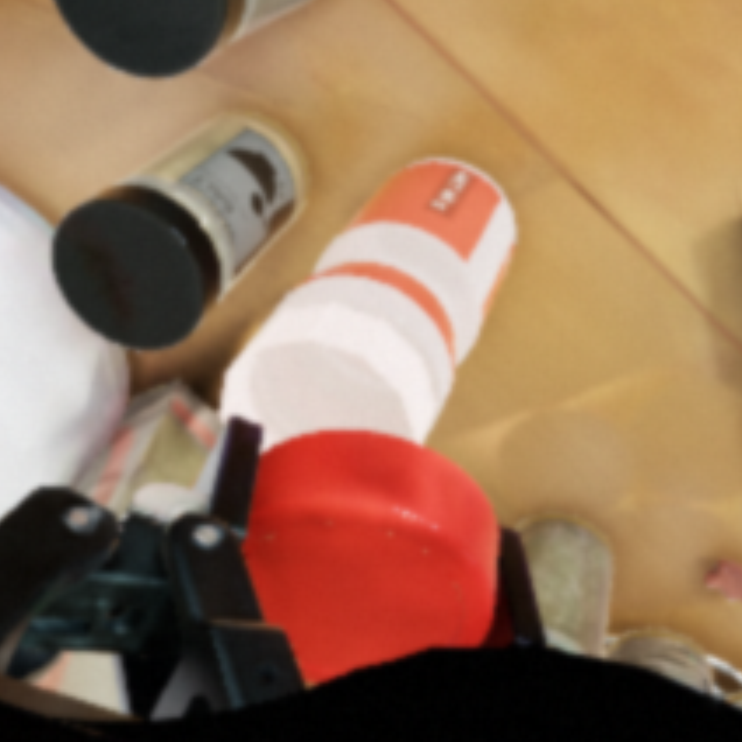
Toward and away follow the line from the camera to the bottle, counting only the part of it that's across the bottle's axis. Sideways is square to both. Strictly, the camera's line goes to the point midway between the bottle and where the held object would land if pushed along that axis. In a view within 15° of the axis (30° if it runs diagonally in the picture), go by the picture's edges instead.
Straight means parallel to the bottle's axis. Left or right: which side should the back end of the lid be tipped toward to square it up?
Left

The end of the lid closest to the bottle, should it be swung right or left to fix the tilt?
It should be swung right.

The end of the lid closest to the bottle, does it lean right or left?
It leans left.

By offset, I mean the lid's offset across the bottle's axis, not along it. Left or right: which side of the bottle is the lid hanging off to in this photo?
right

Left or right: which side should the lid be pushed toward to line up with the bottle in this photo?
left

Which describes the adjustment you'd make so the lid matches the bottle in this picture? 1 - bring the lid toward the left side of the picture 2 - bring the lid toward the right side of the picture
1
